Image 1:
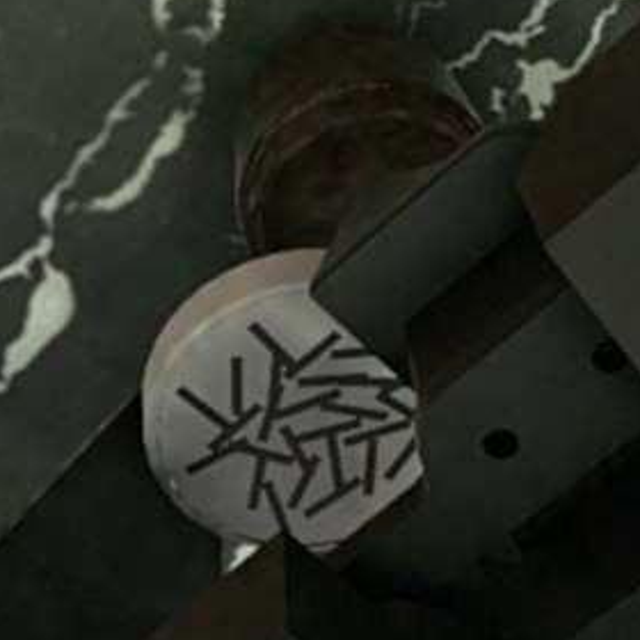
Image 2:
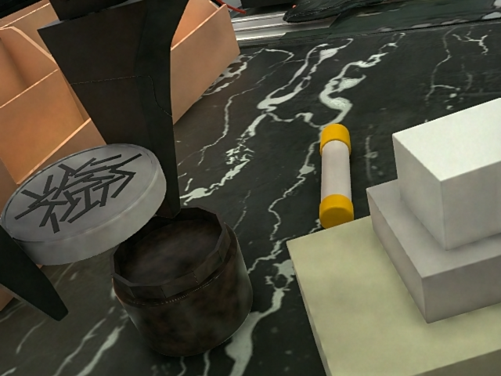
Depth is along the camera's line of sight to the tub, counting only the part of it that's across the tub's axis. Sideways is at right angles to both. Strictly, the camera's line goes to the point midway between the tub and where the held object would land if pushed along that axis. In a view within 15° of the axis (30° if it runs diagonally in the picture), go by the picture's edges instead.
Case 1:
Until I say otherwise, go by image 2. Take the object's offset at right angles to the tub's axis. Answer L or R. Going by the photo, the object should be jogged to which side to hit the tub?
R
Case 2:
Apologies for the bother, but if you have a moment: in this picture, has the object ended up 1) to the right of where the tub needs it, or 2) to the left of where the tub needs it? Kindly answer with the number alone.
2
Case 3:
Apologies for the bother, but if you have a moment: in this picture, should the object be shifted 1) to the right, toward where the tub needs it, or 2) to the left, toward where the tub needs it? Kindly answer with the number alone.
1
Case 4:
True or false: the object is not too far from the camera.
True
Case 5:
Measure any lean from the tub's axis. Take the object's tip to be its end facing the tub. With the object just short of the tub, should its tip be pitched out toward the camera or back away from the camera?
Out toward the camera
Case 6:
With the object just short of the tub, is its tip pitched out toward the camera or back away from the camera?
Back away from the camera
